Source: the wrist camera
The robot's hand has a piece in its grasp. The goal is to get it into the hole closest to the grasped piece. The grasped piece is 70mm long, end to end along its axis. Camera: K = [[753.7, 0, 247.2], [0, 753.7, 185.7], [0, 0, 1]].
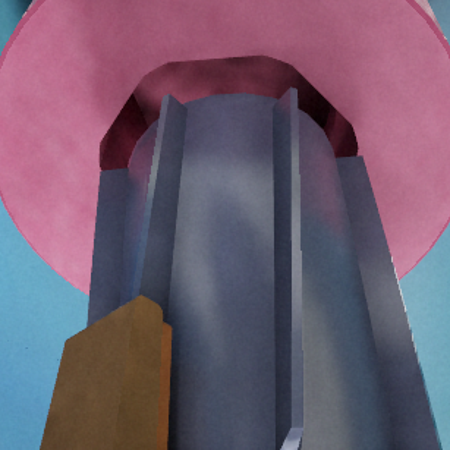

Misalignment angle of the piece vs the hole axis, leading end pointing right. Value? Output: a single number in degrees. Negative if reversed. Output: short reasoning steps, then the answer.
Leading end at [232, 176]
50 mm back along its center line: [254, 412]
If it were straight, that would be at [223, 383]
The difference has a component of 33.4 px right
At about 7.11 px/mm, that's 33.4 / 7.11 = 4.7 mm
Its rear end leans asin(4.7 / 50) = 5° that way, so its leading end points left
Final answer: -5
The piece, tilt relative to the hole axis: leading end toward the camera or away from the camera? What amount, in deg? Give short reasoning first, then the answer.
If it were straight, the piece would be seen about 35° from end-on
It's seen about 43° from end-on
Its rear end leans 43 - 35 = 8° away from the camera, so its leading end points toward the camera
Final answer: Toward, 8°
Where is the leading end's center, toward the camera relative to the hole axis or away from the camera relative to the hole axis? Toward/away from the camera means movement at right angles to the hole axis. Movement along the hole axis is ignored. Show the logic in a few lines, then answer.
Leading end at [232, 176], hole at [229, 170]
Gap along the axis ≈ 3.3 mm
Pushed straight in, it lands at [232, 167]
Its miss has a component of 3.0 px toward the camera
Scale that way ≈ 4.24 px/mm
Offset = 3.0 / 4.24 = 0.7 mm
Final answer: Toward
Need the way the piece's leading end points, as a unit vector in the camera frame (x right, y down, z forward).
[-0.08, -0.69, 0.72]
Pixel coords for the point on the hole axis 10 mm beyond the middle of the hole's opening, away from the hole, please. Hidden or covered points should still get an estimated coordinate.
[227, 200]
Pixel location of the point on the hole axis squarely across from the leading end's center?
[228, 179]
